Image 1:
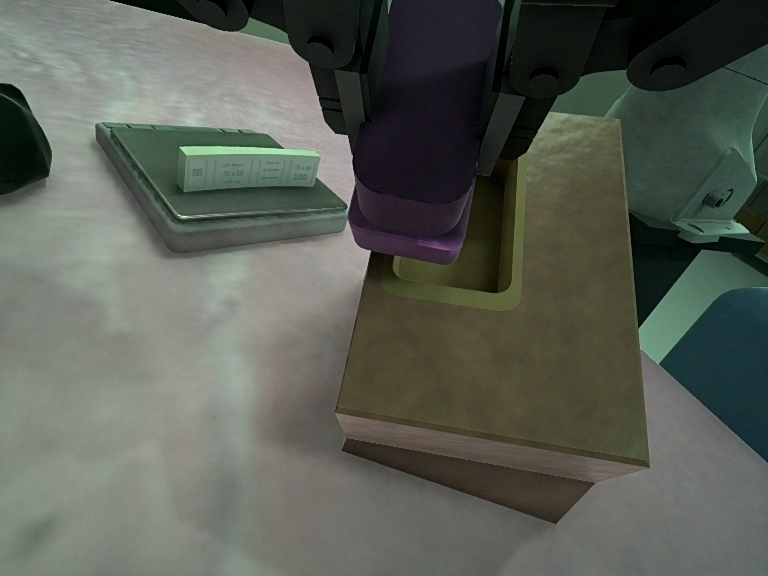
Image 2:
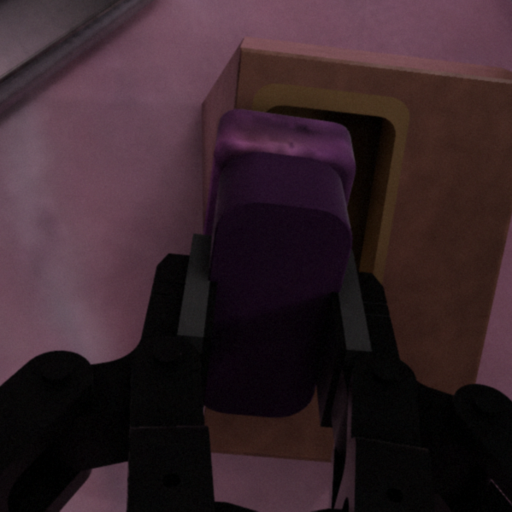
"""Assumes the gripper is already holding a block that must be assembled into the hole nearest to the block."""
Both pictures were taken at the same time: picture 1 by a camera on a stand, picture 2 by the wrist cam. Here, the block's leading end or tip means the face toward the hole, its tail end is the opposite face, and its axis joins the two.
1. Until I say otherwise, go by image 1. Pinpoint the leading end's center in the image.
(422, 166)

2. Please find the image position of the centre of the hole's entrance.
(460, 199)

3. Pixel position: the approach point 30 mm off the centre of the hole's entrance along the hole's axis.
(474, 129)

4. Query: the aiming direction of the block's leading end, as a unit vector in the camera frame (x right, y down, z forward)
[0.02, 0.24, 0.97]

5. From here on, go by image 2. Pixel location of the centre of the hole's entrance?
(315, 228)

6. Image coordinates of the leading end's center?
(268, 221)

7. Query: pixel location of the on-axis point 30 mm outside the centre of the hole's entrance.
(322, 269)

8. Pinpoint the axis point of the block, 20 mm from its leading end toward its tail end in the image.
(269, 266)

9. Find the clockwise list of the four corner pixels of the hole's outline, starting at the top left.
(264, 103), (398, 118), (361, 342), (239, 330)

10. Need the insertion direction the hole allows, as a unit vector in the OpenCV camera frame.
[-0.03, -0.29, 0.96]

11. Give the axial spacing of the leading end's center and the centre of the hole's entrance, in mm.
9

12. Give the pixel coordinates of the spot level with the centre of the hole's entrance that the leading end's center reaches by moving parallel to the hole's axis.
(268, 210)

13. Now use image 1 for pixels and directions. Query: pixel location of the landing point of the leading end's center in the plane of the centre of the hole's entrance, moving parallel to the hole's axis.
(421, 185)

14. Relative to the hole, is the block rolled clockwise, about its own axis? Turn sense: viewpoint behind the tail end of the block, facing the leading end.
Yes

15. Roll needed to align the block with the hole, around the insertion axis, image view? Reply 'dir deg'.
ccw 2

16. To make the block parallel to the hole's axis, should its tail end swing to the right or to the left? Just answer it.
Left

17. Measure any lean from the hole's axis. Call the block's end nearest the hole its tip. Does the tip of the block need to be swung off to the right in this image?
Yes.

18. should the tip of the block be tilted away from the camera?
no

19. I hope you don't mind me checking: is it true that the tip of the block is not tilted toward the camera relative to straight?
Yes

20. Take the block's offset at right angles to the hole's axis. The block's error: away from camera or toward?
Away from the camera.

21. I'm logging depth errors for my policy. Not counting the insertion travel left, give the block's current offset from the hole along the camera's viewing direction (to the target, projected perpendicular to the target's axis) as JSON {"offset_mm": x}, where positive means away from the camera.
{"offset_mm": 4}

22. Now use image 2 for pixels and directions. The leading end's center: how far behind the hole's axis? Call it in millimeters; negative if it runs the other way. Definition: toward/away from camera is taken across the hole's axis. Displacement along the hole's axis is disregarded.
-6
